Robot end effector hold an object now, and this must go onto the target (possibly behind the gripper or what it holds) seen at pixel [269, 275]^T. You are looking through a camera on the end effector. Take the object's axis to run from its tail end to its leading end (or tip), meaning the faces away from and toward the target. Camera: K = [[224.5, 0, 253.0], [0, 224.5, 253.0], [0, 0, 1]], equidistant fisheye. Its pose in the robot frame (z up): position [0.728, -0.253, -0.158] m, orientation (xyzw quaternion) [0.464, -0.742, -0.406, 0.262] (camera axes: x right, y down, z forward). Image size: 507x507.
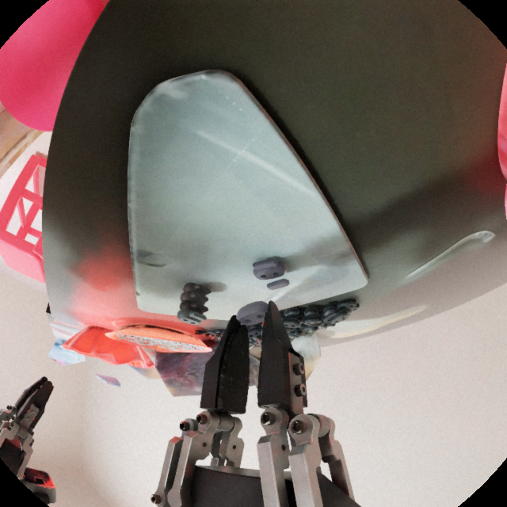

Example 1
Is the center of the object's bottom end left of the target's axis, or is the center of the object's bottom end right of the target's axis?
left
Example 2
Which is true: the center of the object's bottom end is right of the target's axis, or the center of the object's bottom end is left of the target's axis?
left
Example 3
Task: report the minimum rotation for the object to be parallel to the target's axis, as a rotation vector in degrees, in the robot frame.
[-6, -13, 0]
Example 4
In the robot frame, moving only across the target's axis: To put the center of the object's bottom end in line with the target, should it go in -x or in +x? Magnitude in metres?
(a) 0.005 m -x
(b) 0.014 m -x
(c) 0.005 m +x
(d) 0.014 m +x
a
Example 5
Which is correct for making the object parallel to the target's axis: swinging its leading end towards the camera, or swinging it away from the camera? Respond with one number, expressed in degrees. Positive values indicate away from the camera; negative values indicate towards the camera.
-14
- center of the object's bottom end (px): (253, 308)
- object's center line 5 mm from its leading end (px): (253, 315)
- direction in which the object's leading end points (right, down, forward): [0.00, -0.69, 0.72]
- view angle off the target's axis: 63 deg
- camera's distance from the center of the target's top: 14.6 cm
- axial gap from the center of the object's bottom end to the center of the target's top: 0.023 m
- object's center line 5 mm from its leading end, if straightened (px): (254, 316)
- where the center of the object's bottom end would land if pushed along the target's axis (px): (253, 274)
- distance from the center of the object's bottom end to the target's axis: 0.011 m
